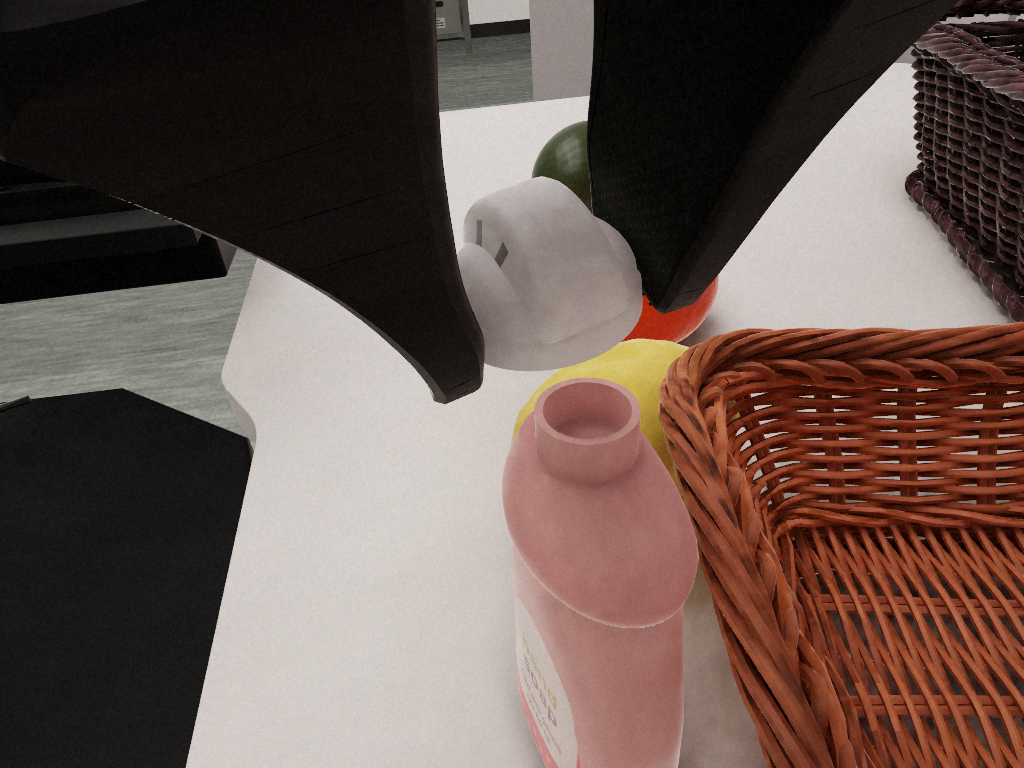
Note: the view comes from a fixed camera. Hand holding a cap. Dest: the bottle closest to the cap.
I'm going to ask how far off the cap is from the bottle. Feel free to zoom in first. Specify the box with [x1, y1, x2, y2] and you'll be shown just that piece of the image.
[290, 110, 780, 600]
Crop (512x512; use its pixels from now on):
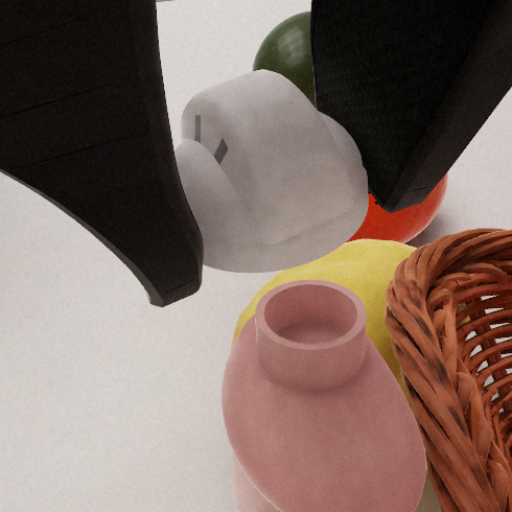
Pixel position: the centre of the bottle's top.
(310, 312)
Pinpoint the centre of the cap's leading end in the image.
(267, 212)
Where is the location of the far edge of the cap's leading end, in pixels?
(268, 159)
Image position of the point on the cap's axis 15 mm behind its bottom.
(252, 118)
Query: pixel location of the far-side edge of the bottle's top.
(308, 279)
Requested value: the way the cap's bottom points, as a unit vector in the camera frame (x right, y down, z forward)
[0.16, 0.74, 0.65]
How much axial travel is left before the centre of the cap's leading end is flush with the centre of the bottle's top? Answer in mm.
25 mm
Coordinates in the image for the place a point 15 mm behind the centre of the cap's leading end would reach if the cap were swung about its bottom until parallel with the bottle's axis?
(263, 113)
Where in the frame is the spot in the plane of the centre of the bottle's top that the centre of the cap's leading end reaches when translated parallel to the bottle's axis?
(273, 345)
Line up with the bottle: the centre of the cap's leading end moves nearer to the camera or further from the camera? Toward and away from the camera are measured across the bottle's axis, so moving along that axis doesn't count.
further
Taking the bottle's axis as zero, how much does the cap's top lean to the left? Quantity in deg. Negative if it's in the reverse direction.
5
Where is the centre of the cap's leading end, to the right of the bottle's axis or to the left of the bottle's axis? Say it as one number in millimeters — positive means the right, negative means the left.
-6
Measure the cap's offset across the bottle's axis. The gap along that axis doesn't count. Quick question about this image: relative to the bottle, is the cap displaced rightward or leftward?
It's displaced leftward.
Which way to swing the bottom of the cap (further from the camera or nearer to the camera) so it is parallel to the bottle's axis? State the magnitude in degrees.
nearer, 4°
